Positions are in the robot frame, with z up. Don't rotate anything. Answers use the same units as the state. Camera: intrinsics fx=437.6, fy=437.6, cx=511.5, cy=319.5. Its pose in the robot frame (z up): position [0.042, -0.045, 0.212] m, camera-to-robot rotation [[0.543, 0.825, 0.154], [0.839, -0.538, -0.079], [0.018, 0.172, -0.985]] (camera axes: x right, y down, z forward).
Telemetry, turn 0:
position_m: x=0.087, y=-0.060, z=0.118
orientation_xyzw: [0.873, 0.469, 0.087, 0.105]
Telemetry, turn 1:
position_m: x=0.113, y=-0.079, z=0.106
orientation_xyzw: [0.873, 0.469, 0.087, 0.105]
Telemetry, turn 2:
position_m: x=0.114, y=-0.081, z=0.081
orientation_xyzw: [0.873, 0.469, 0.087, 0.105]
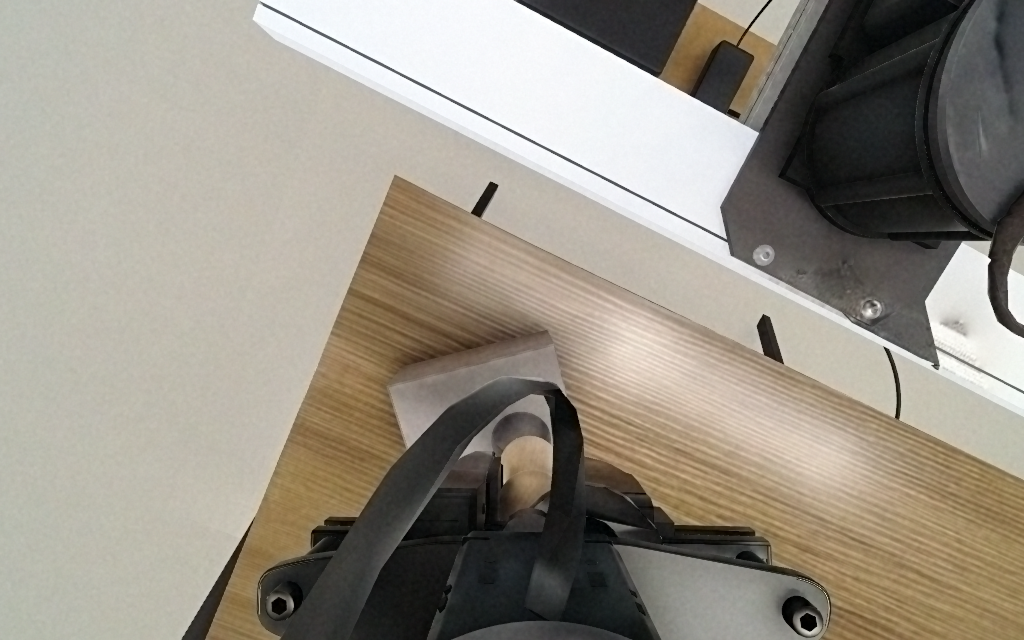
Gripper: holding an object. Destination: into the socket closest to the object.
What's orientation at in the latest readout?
[0.873, 0.469, 0.087, 0.105]

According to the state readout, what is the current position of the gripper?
x=0.114, y=-0.081, z=0.081

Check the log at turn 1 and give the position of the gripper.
x=0.113, y=-0.079, z=0.106

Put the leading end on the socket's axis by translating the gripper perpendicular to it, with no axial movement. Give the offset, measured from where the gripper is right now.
x=-0.005, y=0.000, z=0.000

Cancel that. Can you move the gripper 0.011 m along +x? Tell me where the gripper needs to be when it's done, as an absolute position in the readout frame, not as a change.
x=0.125, y=-0.081, z=0.081
